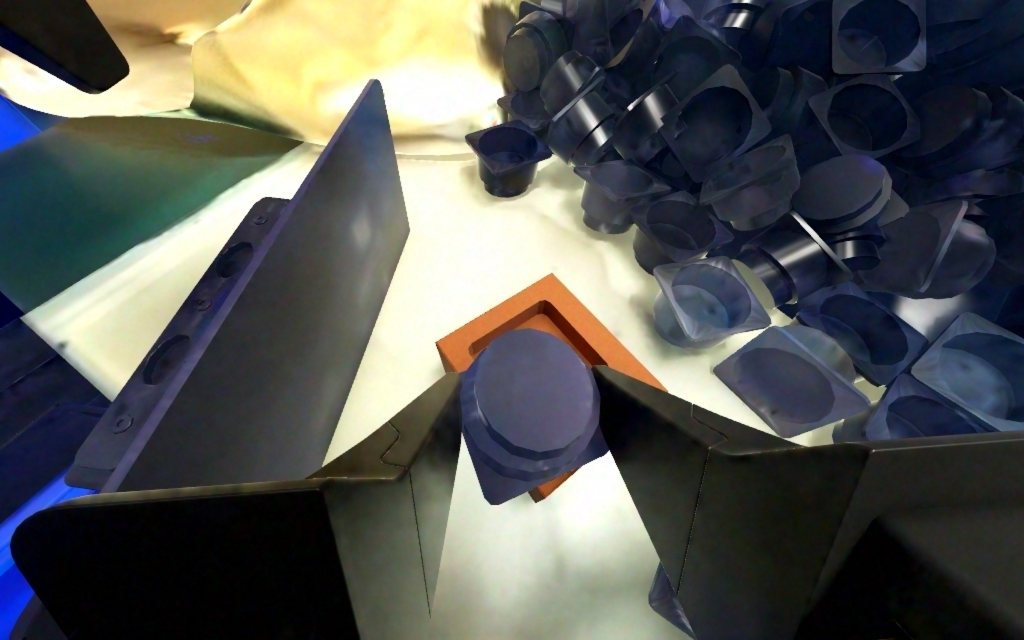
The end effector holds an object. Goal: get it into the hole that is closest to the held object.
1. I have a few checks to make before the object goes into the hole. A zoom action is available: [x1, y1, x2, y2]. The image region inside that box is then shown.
[180, 40, 780, 640]
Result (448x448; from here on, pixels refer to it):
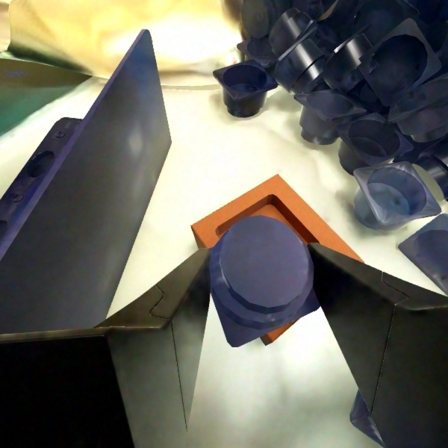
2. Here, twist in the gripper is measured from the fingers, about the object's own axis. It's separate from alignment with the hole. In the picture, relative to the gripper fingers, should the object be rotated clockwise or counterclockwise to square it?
It should be rotated clockwise.
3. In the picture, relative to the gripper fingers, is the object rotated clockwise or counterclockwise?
It's rotated counterclockwise.
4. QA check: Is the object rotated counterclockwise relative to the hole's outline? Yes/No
No
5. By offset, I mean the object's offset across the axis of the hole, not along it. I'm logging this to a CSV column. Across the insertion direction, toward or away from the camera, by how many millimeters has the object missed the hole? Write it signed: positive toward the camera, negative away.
27.9
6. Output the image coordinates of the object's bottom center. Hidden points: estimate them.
x=258, y=279
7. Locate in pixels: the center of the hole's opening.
x=267, y=237
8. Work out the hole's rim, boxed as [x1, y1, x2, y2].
[212, 192, 323, 295]
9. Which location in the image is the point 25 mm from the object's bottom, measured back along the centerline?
x=263, y=260
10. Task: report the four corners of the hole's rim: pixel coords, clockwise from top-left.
x=212, y=229, x=272, y=192, x=323, y=246, x=261, y=295
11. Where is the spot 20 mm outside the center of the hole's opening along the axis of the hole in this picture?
x=272, y=221
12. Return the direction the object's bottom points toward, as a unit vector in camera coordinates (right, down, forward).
[-0.04, 0.51, 0.86]
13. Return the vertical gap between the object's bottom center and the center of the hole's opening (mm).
14.9 mm
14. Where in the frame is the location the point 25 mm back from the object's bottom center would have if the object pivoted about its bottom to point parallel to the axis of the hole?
x=263, y=261
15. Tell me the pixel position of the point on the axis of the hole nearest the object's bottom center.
x=270, y=225
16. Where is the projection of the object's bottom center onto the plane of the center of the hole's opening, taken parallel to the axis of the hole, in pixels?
x=255, y=287
